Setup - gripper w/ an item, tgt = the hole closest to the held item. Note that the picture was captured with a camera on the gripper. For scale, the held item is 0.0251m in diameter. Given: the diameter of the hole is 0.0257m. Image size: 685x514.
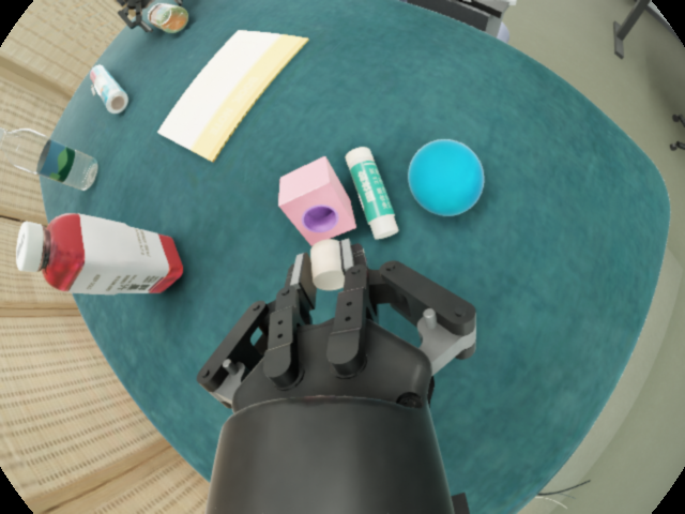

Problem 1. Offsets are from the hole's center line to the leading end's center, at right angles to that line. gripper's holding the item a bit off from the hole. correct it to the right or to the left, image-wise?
to the left

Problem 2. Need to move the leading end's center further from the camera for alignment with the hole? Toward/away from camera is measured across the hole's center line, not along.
no

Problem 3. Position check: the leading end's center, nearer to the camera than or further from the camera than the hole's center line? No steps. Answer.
further
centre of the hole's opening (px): [320, 219]
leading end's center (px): [328, 250]
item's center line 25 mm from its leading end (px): [331, 279]
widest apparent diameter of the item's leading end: 35 px
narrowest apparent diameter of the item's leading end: 22 px
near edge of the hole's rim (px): [318, 206]
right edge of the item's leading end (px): [345, 248]
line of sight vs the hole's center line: 42°
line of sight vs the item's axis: 51°
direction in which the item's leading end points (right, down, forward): [-0.13, -0.78, 0.61]
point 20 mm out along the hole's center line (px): [322, 237]
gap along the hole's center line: 30.4 mm
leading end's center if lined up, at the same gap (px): [323, 247]
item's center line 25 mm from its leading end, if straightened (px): [331, 279]
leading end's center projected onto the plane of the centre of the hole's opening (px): [324, 222]
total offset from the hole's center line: 4.8 mm
